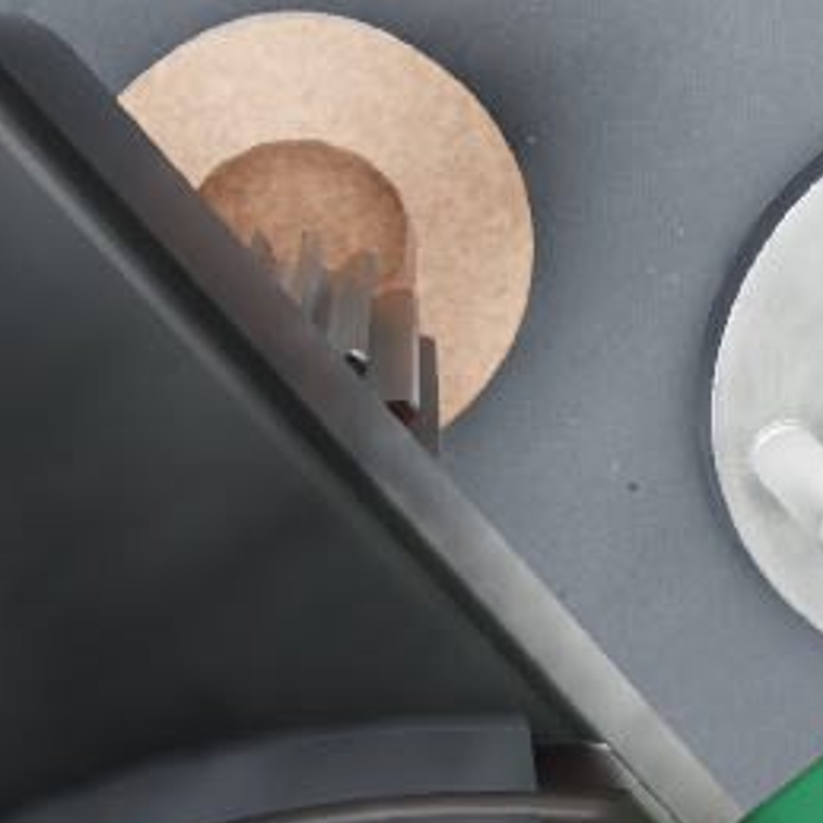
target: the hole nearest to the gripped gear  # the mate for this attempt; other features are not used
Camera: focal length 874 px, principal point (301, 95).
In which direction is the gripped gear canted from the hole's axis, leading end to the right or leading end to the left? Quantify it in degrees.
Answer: right, 8°

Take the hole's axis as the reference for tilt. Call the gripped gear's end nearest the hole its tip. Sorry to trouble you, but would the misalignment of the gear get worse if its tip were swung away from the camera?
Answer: No

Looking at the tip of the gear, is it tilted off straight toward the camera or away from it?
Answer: Toward

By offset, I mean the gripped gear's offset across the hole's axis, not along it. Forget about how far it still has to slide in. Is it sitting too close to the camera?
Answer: No

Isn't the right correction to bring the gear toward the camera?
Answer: Yes

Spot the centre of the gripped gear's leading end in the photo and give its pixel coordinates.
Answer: (291, 356)

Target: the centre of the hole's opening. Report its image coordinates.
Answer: (296, 258)

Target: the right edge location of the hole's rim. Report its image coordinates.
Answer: (419, 255)

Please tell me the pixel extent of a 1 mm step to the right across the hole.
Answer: 5.5

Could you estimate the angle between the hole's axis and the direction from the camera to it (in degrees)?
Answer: 19°

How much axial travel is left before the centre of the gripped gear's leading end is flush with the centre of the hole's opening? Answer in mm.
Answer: 31 mm

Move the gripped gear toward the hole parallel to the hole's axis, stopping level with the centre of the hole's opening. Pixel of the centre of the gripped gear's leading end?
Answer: (291, 281)
